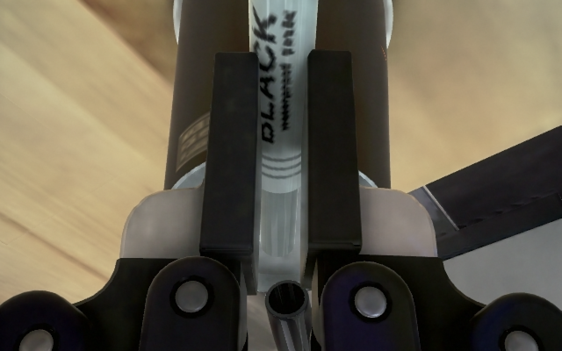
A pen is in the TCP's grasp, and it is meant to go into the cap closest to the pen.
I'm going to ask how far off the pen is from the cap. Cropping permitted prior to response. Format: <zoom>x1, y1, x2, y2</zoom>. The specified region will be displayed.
<zoom>150, 101, 400, 351</zoom>
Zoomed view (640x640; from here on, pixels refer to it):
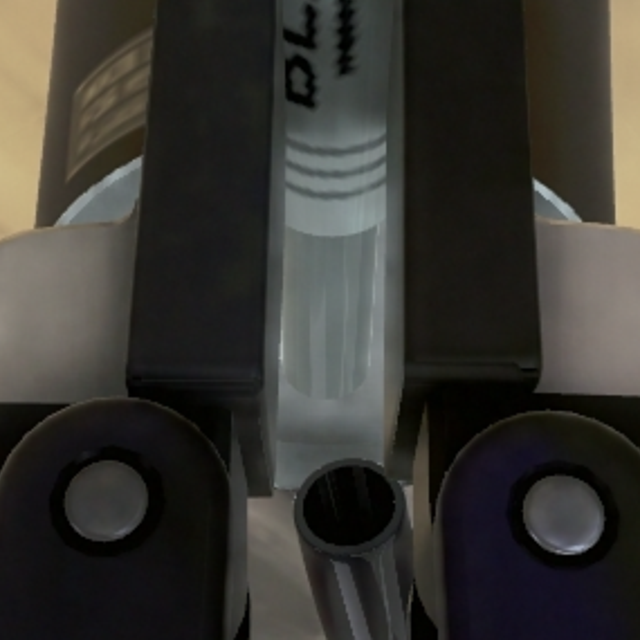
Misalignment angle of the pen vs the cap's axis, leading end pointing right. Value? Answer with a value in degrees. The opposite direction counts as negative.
-8
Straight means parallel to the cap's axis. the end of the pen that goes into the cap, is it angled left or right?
left
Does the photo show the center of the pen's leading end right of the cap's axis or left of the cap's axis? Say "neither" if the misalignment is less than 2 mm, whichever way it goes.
neither
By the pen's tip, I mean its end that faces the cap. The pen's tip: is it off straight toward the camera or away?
Away, by 5°.
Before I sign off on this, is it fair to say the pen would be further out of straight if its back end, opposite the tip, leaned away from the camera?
No
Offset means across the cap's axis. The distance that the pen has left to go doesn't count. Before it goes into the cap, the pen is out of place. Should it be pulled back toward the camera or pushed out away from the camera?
Pulled back
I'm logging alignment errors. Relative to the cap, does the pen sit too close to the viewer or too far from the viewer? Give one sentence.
It sits too far from the viewer.
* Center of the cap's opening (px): (348, 504)
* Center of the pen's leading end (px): (325, 362)
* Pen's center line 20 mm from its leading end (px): (328, 233)
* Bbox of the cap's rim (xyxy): [303, 465, 394, 546]
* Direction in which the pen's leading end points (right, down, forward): [-0.02, 0.68, 0.74]
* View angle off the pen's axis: 35°
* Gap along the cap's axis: 21.7 mm
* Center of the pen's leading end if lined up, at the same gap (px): (322, 385)
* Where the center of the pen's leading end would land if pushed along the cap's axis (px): (351, 482)
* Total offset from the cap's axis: 2.9 mm
